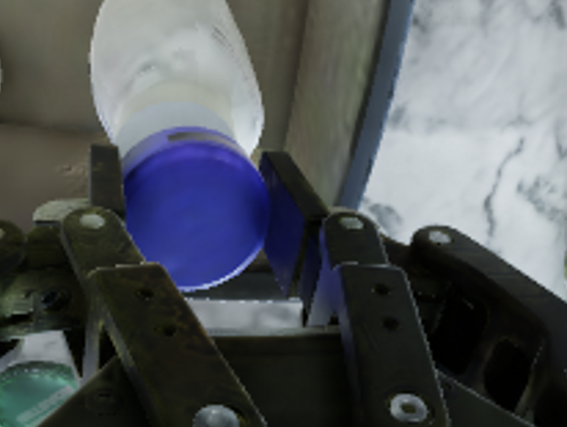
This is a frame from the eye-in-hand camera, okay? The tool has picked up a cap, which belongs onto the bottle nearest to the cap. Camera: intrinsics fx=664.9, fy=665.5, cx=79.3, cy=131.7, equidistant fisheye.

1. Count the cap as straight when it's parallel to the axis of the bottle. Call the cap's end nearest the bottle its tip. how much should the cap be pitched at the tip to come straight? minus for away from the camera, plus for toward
+6°
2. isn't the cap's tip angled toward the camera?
no
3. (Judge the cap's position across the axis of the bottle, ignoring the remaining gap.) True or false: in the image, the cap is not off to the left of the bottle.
True
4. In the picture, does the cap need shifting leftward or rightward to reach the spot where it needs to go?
It needs shifting leftward.
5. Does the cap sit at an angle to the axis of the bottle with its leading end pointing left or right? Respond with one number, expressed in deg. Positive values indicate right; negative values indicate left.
-8
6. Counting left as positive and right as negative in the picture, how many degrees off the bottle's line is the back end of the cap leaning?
-8°
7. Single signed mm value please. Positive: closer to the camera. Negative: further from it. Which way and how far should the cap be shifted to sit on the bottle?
2
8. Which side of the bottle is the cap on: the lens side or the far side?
the far side
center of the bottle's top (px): x=175, y=159
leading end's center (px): x=183, y=195
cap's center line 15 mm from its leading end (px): x=192, y=221
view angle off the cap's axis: 26°
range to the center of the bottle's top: 18.8 cm
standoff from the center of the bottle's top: 16 mm
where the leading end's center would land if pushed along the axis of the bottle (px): x=183, y=166
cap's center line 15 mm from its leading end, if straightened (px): x=183, y=227
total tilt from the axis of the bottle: 10°
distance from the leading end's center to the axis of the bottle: 3 mm
